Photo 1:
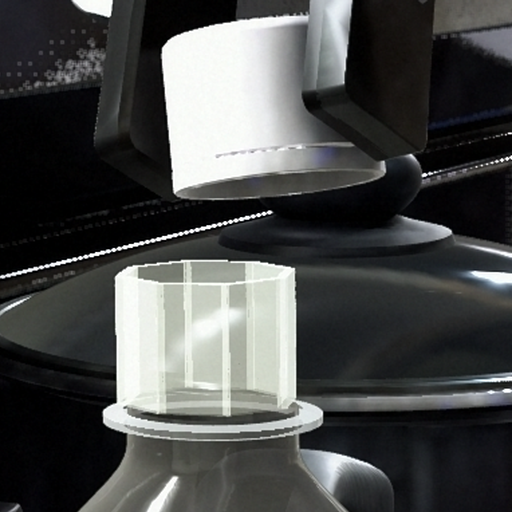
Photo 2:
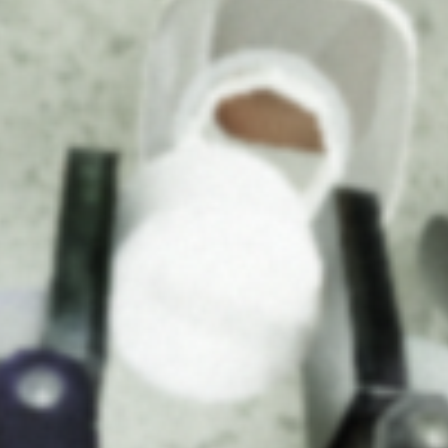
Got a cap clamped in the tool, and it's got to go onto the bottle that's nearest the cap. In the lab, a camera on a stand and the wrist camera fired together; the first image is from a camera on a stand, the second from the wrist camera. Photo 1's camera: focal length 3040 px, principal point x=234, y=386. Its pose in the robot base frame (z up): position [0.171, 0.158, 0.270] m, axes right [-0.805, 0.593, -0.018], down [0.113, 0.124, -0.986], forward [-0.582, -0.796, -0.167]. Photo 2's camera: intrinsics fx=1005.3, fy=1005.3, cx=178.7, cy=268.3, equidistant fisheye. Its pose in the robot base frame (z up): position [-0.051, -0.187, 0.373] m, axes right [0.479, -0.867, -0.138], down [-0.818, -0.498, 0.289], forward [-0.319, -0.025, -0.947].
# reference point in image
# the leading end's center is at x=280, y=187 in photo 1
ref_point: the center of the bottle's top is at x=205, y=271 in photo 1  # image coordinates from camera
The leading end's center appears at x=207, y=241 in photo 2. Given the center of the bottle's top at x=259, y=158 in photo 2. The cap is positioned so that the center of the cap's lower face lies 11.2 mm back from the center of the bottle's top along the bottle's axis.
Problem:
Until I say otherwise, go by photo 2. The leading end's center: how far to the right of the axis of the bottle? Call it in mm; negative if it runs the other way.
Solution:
-7.2

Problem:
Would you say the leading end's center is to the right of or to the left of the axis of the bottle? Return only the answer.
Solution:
Left

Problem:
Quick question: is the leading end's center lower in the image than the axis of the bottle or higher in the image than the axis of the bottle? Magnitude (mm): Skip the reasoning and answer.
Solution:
Lower, 11.0 mm

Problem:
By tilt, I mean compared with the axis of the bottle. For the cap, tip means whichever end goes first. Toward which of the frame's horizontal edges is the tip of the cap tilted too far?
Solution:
Toward the top edge

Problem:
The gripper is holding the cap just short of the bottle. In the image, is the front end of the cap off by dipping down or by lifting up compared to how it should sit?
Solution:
up
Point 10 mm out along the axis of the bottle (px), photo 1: x=203, y=201
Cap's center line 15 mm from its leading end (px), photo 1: x=268, y=84
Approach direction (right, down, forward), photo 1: [0.02, 0.99, 0.17]
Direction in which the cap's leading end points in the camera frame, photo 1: [0.11, 0.99, -0.03]
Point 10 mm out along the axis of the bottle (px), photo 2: x=255, y=170
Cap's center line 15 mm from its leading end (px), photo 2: x=213, y=283
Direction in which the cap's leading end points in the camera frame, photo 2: [-0.03, -0.42, 0.91]
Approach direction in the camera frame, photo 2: [0.14, -0.29, 0.95]
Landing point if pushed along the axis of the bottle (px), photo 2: x=215, y=223
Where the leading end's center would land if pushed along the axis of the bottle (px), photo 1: x=281, y=263

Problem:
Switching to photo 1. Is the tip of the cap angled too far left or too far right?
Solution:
Too far right

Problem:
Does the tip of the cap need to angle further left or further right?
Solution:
Further left
